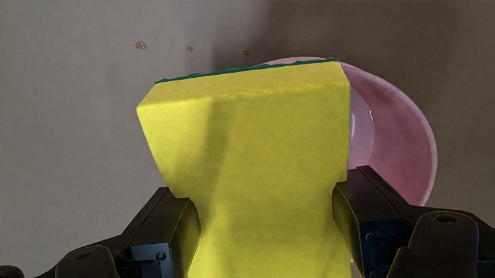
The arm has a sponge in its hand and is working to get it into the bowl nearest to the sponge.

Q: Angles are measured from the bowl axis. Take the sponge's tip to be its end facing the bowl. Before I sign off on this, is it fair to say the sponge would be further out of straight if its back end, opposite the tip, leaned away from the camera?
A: No
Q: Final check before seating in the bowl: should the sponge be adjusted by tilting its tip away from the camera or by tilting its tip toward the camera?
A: It should be adjusted by tilting its tip 5° toward the camera.
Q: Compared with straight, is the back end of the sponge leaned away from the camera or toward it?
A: Toward the camera
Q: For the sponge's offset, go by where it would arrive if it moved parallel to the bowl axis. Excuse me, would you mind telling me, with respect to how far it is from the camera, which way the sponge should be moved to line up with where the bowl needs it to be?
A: Farther from the camera
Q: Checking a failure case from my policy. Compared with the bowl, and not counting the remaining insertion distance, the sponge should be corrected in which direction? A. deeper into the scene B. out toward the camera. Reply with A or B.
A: A
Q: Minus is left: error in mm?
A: -18.5 mm
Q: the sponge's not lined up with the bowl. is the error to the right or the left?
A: to the left
